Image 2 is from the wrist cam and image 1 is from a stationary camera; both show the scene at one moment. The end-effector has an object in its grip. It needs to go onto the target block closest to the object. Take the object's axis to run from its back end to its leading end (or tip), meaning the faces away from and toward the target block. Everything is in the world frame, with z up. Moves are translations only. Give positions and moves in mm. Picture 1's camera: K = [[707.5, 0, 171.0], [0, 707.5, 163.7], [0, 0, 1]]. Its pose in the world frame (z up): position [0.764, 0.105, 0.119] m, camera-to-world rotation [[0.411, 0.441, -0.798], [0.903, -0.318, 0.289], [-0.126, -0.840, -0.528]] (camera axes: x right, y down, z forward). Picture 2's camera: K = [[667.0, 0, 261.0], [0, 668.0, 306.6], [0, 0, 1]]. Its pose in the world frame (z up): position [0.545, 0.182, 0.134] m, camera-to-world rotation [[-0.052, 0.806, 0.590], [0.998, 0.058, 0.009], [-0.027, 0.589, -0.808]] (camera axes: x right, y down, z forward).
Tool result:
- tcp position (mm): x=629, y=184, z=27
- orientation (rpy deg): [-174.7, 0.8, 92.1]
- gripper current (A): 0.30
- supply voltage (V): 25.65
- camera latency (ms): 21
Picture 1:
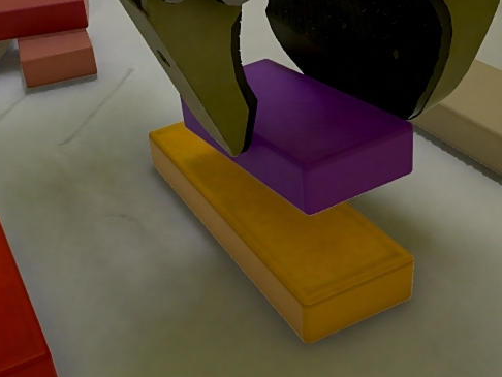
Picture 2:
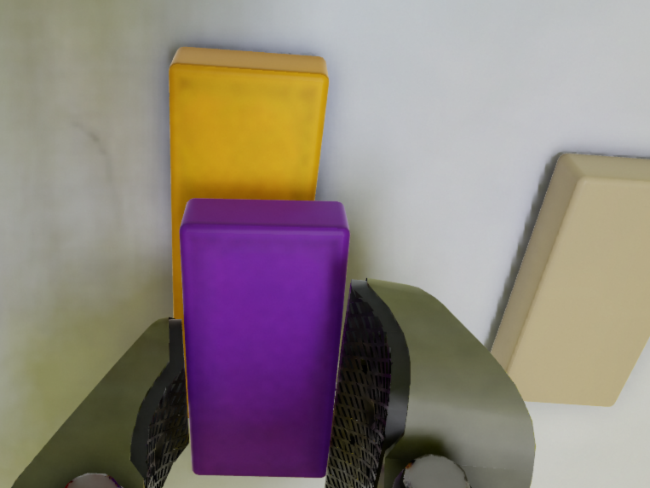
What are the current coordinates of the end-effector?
x=629, y=184, z=27

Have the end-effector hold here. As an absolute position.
x=629, y=184, z=27
